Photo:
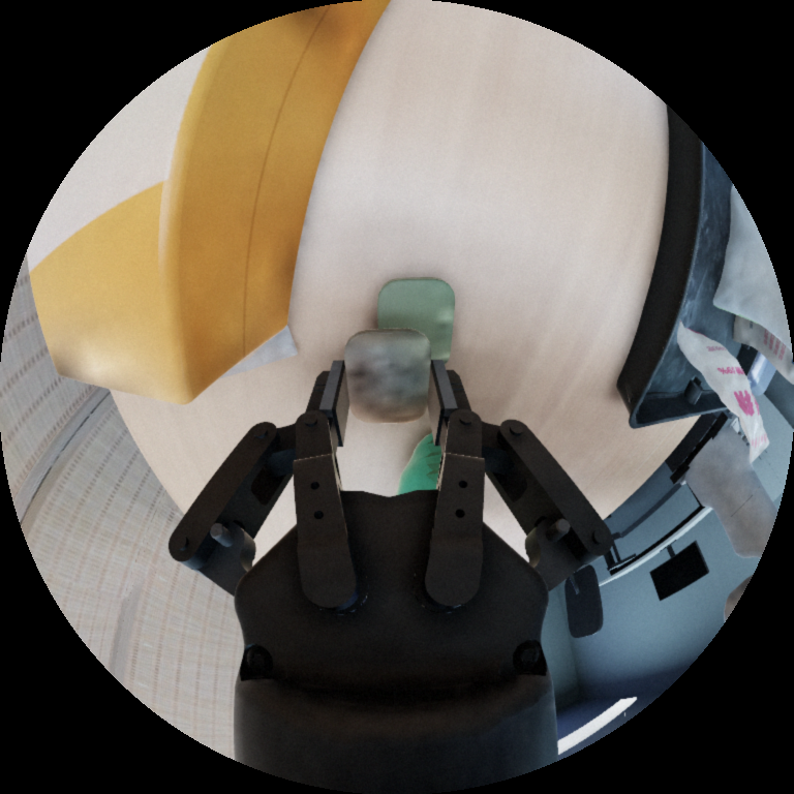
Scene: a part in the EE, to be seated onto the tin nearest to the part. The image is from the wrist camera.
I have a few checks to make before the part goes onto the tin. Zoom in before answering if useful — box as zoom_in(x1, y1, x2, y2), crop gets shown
zoom_in(290, 220, 510, 440)
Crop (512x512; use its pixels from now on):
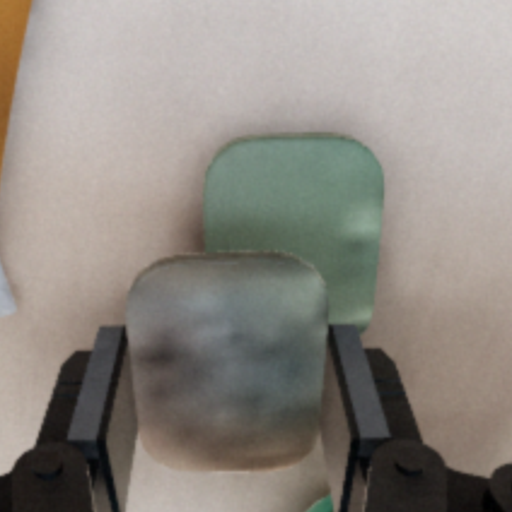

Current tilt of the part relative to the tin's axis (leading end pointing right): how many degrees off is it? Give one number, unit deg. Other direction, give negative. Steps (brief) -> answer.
Leading end at [227, 368]
10 mm back along its center line: [227, 397]
If it were straight, that would be at [228, 397]
The difference has a component of 0.8 px left
At about 5.17 px/mm, that's 0.8 / 5.17 = 0.2 mm
Its tail end leans asin(0.2 / 10) = 1° that way, so its leading end points right
Final answer: +1

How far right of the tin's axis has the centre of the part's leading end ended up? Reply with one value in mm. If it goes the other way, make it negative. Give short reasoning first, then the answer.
Leading end at [227, 368], tin at [294, 253]
Gap along the axis ≈ 20.6 mm
Pushed straight on, it lands at [225, 318]
Its miss has a component of 76.6 px left
Scale that way ≈ 4.43 px/mm
Offset = 76.6 / 4.43 = 17.3 mm
Final answer: -17.3

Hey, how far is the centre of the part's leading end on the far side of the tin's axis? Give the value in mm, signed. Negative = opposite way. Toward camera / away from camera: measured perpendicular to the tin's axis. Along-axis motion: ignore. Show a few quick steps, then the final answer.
Leading end at [227, 368], tin at [294, 253]
Gap along the axis ≈ 20.6 mm
Pushed straight on, it lands at [225, 318]
Its miss has a component of 56.3 px farther from the camera
Scale that way ≈ 3.9 px/mm
Offset = 56.3 / 3.9 = 14.4 mm
Final answer: +14.4

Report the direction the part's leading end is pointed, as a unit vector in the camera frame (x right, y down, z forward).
[-0.03, -0.61, 0.79]
